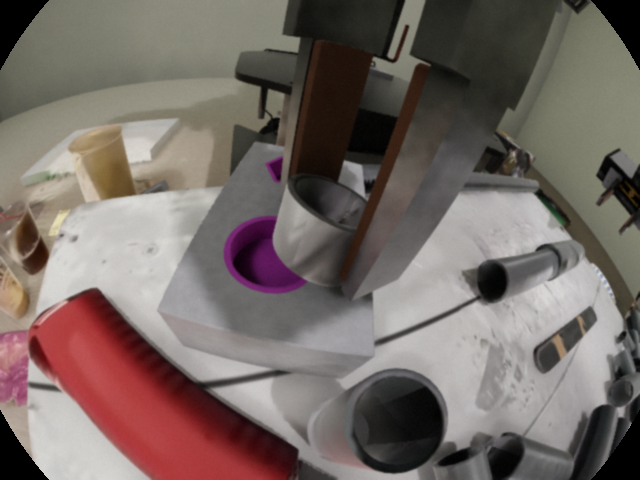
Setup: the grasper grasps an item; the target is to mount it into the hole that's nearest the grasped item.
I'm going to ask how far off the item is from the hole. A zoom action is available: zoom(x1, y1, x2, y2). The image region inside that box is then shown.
zoom(170, 150, 400, 380)
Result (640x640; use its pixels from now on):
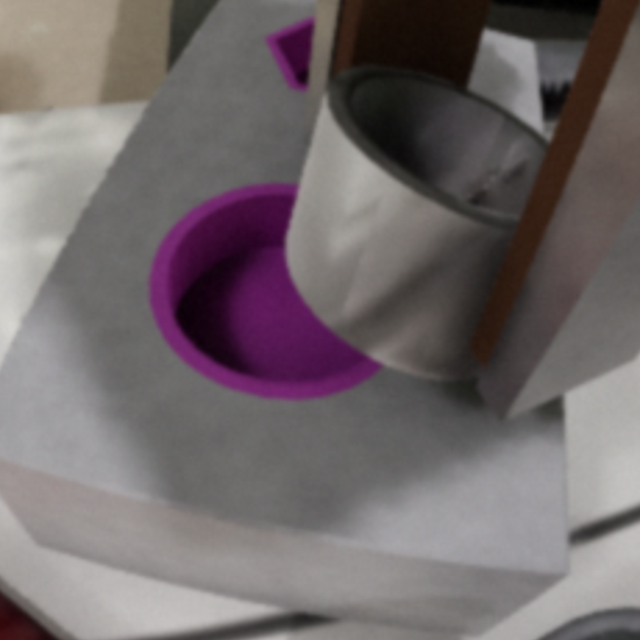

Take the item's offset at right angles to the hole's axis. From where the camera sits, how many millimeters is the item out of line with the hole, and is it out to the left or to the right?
12.8 mm, to the right

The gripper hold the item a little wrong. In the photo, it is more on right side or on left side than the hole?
Right side
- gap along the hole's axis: 12.6 mm

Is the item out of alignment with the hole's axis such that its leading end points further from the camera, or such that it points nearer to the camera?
nearer
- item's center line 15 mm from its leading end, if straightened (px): (440, 167)
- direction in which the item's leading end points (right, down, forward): [-0.36, 0.75, 0.56]
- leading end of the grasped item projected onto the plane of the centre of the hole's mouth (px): (382, 351)

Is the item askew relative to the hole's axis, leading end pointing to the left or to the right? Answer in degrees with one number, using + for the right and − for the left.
-8

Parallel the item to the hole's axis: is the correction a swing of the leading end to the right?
yes

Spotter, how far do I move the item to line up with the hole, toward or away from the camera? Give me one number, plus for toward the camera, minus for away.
-7.7 mm

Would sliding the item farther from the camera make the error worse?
No
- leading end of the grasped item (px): (404, 280)
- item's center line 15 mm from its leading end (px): (463, 157)
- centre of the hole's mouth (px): (285, 278)
